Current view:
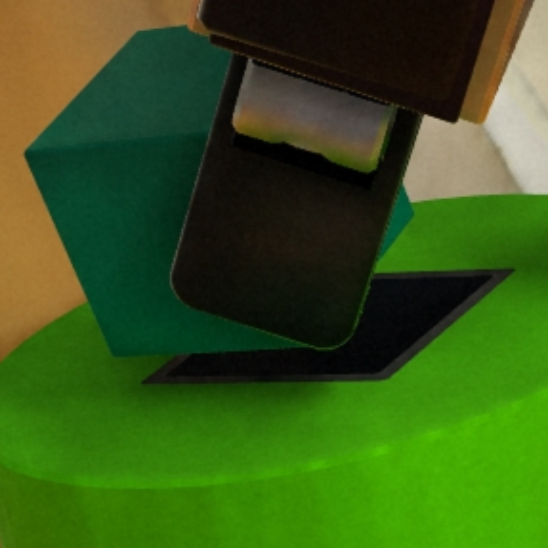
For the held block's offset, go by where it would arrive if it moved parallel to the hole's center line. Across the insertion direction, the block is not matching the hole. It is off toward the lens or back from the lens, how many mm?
Toward the lens, 1 mm.
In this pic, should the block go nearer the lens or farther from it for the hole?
Farther
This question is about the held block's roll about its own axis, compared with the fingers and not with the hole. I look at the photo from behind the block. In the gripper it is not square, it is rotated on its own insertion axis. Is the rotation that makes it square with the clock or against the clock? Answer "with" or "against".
against
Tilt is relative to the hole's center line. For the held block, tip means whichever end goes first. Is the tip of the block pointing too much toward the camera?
No
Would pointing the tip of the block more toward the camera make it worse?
No
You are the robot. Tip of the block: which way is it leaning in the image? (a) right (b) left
a
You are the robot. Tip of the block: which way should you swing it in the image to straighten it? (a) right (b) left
b
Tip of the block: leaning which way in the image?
Right
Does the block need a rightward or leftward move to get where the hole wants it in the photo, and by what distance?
Rightward, 7 mm
